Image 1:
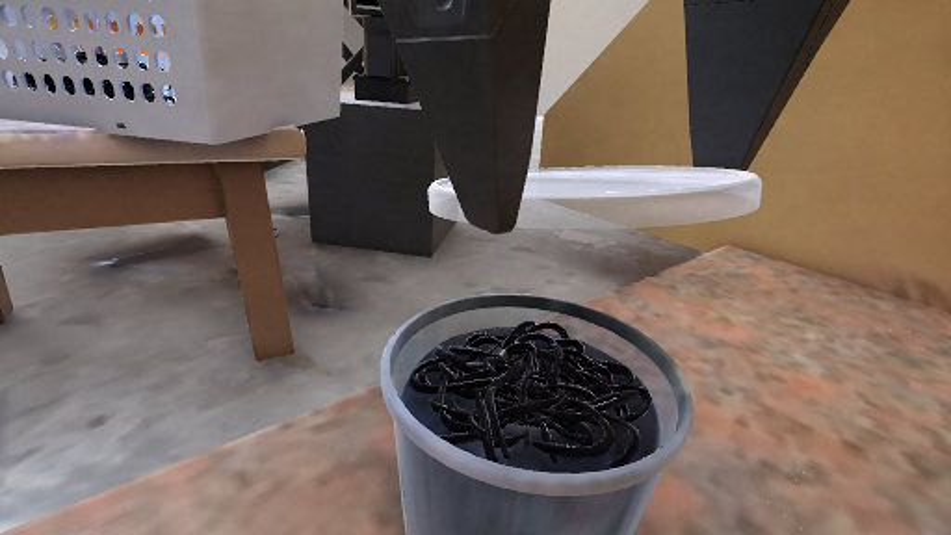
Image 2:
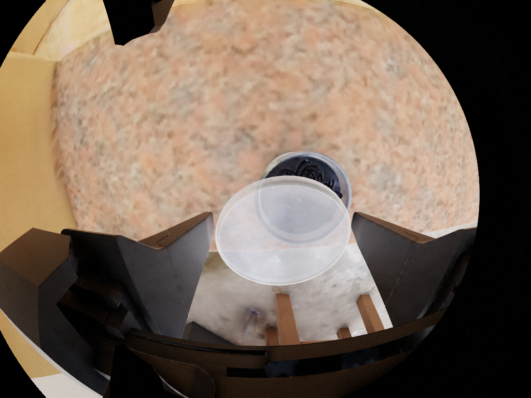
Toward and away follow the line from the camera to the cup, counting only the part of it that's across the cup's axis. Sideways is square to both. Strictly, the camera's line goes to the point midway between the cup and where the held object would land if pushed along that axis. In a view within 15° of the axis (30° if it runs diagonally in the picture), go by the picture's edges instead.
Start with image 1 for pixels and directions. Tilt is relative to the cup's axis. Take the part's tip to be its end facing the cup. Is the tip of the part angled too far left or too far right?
Too far right
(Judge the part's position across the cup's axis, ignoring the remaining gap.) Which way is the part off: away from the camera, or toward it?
away
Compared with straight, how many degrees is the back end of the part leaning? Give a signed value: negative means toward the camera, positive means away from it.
+7°
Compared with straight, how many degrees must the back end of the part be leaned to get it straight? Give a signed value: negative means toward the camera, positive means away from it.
-7°
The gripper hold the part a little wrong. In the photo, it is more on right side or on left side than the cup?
Right side
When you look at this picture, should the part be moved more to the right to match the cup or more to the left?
left
